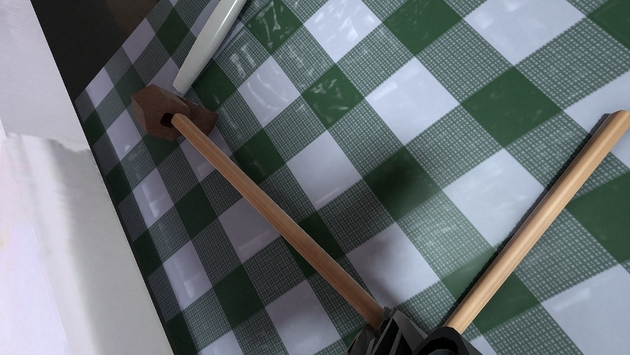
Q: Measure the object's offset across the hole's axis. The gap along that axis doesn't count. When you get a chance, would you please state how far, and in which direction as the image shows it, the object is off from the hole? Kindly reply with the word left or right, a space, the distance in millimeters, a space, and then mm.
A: right 3.1 mm
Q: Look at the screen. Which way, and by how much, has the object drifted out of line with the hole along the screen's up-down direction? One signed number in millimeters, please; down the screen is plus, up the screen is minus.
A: -1.5 mm
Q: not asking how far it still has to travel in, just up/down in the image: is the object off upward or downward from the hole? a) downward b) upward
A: b
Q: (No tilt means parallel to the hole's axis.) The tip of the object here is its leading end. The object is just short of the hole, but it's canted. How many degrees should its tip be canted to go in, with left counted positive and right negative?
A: -6°
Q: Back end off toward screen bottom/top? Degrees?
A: Toward screen bottom, 15°
